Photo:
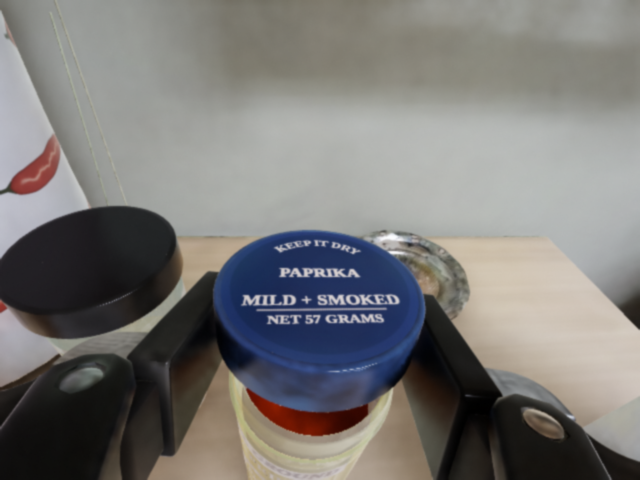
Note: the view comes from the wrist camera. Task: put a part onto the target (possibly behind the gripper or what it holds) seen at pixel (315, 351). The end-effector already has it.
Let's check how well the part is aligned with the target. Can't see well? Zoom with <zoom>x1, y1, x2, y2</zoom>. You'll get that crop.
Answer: <zoom>160, 120, 520, 480</zoom>
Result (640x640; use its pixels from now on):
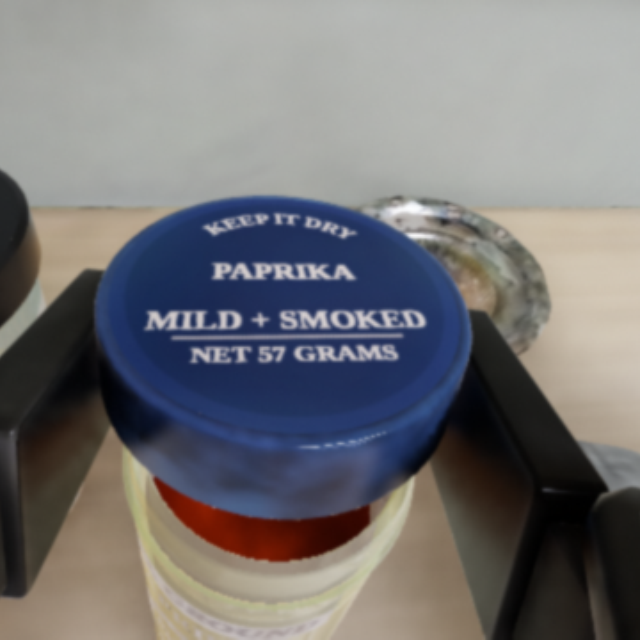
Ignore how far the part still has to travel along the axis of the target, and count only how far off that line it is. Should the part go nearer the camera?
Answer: Yes
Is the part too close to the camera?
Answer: No.
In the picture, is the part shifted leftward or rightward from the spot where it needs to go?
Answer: It's shifted leftward.
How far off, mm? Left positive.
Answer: 1 mm
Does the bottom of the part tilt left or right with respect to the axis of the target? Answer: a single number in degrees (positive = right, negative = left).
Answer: 2
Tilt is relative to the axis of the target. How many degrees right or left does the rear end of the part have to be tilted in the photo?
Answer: 2° right.
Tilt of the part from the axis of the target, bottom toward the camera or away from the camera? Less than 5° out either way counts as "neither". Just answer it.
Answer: Toward
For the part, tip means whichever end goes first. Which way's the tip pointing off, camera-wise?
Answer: Toward the camera.
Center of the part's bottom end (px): (278, 351)
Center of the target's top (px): (276, 412)
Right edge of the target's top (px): (421, 438)
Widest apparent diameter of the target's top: 295 px
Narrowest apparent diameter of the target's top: 274 px
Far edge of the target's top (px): (294, 301)
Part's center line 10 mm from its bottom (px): (284, 300)
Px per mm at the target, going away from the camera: 5.8
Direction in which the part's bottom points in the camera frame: [-0.08, 0.85, 0.53]
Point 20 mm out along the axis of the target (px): (290, 335)
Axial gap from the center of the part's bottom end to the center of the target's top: 12 mm
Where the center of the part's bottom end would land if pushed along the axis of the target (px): (272, 393)
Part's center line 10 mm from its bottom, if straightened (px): (285, 308)
